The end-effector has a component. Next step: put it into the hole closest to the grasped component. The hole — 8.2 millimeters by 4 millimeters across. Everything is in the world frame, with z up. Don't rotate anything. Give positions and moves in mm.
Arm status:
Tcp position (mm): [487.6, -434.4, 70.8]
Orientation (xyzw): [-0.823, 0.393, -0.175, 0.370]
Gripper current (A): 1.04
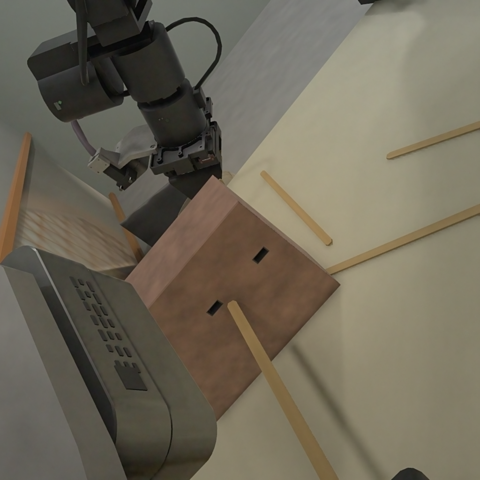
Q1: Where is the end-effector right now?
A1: [487.6, -434.4, 70.8]
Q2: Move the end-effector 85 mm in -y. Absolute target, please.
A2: [487.6, -519.4, 70.8]
